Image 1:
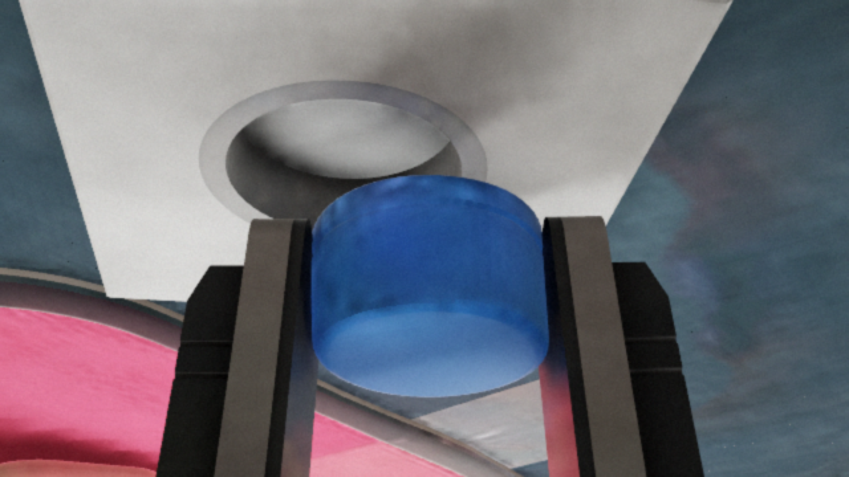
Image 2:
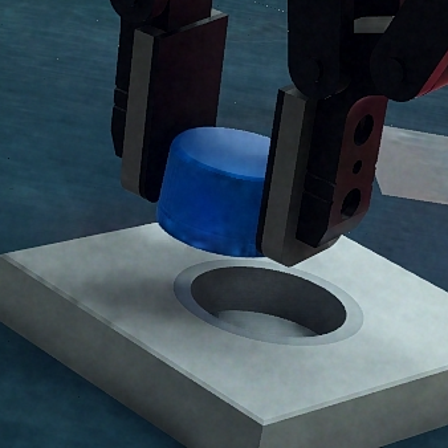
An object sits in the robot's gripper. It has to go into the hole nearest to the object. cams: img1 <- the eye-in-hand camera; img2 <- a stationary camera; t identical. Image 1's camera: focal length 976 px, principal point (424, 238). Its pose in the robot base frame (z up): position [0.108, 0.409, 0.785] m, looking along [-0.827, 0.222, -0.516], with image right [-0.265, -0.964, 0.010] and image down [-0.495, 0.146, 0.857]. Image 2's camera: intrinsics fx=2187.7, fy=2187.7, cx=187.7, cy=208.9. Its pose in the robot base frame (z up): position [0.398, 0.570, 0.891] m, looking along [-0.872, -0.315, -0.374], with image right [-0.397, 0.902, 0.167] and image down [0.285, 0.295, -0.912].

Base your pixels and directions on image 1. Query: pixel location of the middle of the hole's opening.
(345, 173)

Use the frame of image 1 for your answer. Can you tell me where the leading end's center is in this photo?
(427, 236)

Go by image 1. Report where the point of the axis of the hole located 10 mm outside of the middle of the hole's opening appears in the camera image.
(342, 234)

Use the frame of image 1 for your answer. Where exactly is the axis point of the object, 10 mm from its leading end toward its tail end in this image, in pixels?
(428, 304)

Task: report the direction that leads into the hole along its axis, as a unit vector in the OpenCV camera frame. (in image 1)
[-0.01, -0.86, 0.52]

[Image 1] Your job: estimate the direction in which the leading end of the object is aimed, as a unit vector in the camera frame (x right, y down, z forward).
[-0.01, -0.86, 0.51]

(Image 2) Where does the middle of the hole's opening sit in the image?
(268, 300)

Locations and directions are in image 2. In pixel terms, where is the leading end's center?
(226, 229)

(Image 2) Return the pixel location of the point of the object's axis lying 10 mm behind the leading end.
(235, 184)

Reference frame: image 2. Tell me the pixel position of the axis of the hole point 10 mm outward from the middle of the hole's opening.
(277, 256)

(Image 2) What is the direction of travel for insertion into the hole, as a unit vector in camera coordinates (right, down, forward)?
[-0.17, 0.91, 0.37]

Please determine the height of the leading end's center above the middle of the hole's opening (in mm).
12.4

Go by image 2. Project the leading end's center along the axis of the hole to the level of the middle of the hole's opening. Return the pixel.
(216, 283)

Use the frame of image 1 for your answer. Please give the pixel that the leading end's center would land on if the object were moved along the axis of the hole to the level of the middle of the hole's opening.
(426, 158)

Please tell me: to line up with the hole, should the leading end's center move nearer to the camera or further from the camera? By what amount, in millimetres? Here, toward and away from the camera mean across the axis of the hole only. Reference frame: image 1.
3.9 mm further

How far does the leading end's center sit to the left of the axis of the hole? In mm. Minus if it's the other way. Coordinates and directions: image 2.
11.4

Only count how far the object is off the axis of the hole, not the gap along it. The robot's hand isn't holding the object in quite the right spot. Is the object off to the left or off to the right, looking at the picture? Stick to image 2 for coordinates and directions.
It's off to the left.
